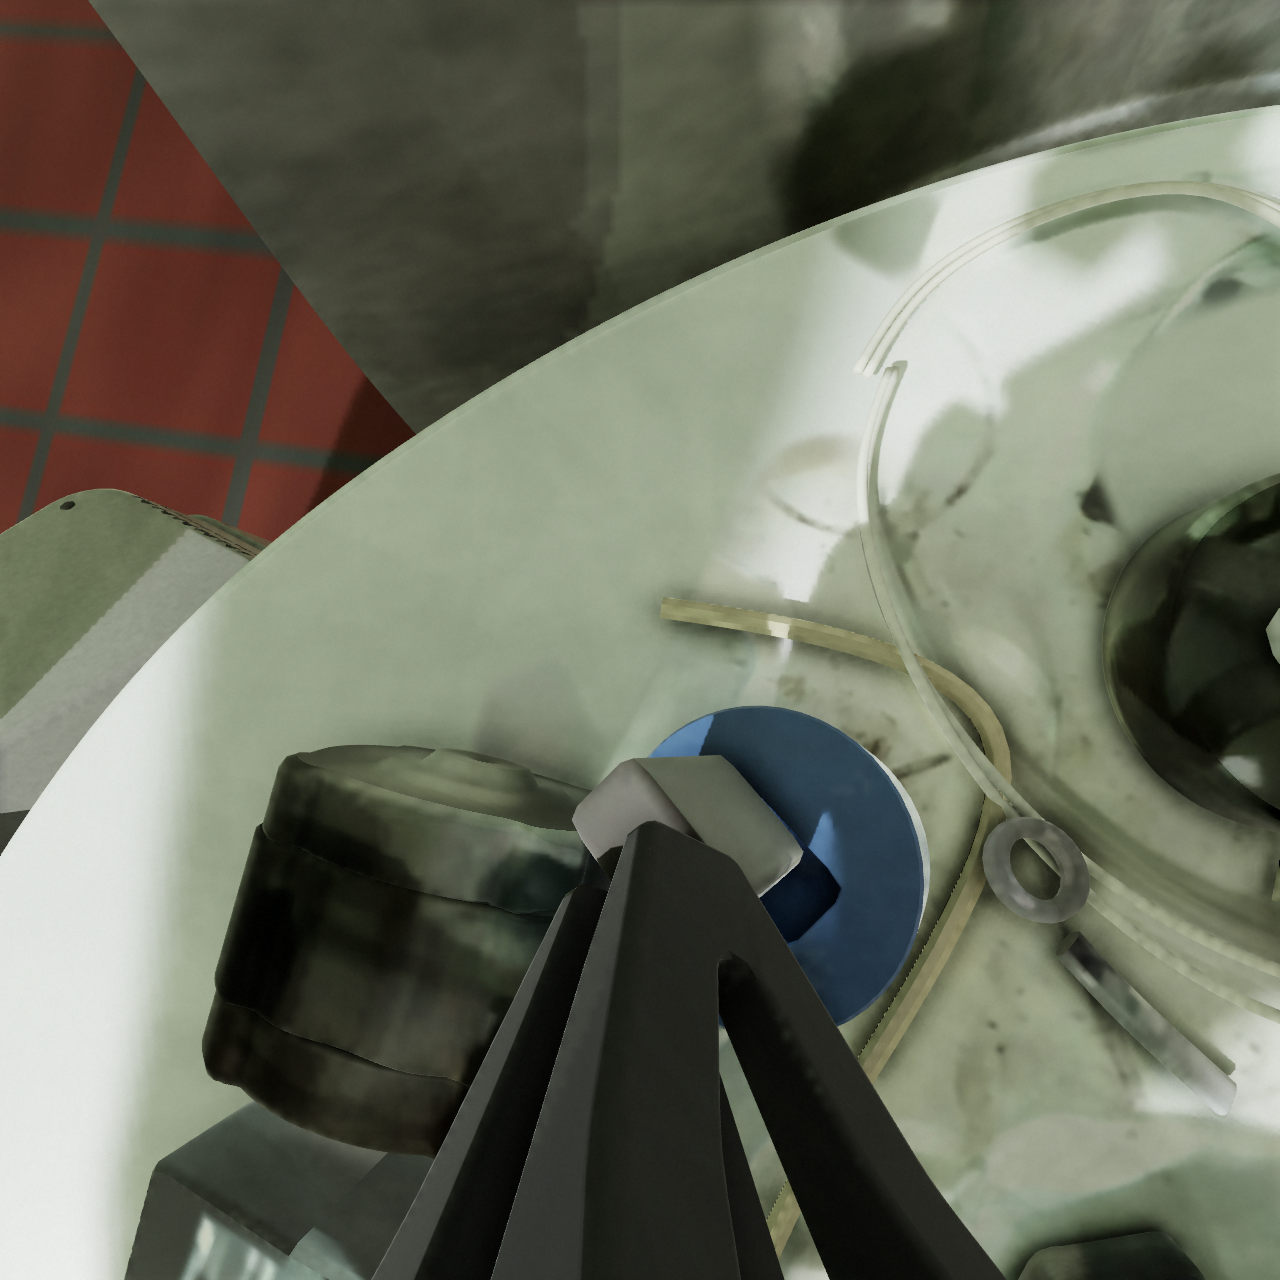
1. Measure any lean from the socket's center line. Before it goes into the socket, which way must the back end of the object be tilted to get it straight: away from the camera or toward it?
The back end must be tilted 2° toward the camera.
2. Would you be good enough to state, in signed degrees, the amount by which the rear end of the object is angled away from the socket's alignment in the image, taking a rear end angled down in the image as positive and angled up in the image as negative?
+5°
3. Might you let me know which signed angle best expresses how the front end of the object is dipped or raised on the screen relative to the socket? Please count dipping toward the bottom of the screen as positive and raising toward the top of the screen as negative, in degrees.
-5°
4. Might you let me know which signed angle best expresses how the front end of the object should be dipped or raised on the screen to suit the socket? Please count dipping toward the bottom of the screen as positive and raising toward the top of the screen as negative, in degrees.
+5°
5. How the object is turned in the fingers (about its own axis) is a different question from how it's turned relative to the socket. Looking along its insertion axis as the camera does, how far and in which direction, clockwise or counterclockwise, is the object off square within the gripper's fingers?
It's 10° counterclockwise off square in the fingers.
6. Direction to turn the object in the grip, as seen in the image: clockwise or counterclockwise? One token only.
clockwise
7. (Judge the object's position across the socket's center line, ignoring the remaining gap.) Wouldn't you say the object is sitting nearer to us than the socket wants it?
No
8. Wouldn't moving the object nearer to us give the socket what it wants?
Yes
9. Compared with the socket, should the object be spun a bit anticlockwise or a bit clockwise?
anticlockwise
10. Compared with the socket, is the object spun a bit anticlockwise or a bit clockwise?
clockwise
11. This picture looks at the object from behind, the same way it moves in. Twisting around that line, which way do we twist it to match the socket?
Counterclockwise.
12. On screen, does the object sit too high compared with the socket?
Yes
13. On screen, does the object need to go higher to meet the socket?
No
